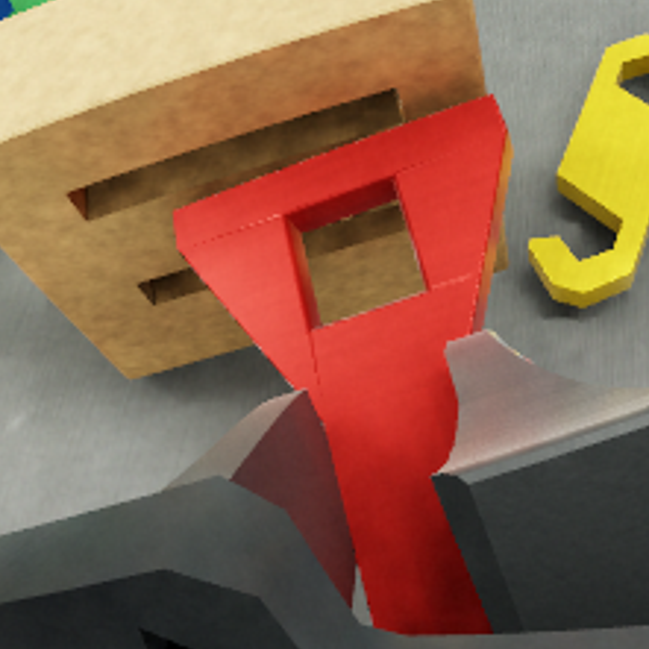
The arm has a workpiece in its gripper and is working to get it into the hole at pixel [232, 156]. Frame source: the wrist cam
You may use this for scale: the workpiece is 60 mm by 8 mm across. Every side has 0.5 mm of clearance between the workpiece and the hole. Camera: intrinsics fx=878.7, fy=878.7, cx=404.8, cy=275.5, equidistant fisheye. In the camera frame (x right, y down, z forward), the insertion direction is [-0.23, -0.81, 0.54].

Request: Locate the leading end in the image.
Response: [333, 162]
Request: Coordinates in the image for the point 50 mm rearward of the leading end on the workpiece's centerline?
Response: [404, 432]
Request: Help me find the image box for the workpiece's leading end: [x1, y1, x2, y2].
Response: [170, 91, 499, 229]
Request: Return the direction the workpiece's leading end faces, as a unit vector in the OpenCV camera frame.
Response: [-0.25, -0.86, 0.44]
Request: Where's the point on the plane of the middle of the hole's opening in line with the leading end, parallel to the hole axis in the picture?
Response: [330, 148]
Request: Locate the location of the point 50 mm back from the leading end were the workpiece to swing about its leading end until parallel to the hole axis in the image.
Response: [397, 419]
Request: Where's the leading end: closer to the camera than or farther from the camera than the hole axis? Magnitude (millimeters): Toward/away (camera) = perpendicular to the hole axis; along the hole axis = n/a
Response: farther, 3 mm
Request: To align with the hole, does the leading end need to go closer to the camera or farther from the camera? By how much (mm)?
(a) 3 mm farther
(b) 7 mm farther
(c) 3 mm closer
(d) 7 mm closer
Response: c
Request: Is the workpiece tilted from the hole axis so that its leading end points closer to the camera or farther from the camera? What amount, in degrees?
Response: closer, 7°
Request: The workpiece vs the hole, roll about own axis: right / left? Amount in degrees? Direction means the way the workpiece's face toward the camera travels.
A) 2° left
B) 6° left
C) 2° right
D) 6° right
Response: B
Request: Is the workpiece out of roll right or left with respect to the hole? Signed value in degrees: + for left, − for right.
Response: 6
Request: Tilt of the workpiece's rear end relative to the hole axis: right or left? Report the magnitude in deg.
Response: right, 1°
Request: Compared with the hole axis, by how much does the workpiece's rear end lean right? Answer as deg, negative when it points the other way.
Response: 1
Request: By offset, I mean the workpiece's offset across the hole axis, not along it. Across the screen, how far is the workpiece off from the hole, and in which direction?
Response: 17 mm to the right
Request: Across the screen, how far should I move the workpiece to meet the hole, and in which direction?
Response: 17 mm to the left
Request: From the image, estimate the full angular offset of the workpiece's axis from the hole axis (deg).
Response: 7°
